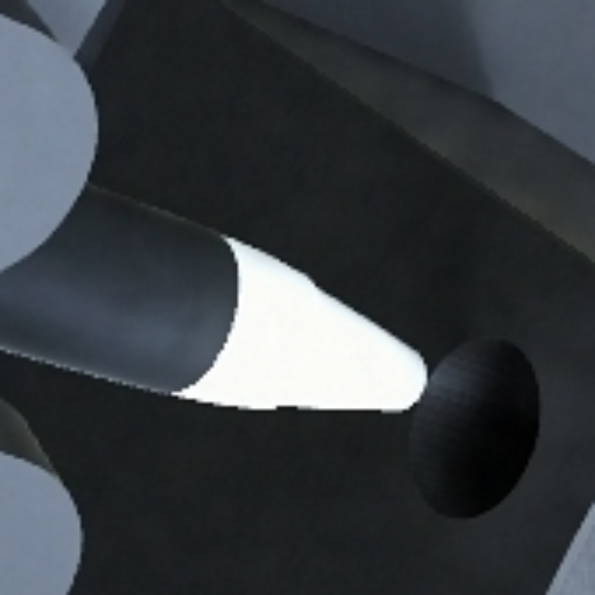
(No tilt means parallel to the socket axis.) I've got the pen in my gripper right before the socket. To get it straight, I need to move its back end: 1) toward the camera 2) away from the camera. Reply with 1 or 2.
1

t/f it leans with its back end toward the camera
false

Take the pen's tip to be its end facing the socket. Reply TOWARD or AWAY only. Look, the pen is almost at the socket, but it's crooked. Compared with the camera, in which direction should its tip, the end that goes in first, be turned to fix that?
AWAY

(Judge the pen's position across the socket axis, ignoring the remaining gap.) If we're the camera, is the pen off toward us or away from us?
away from us

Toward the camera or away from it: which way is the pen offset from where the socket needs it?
Away

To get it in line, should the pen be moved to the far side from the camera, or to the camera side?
To the camera side, 4.1 mm.

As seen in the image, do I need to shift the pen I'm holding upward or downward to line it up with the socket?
downward
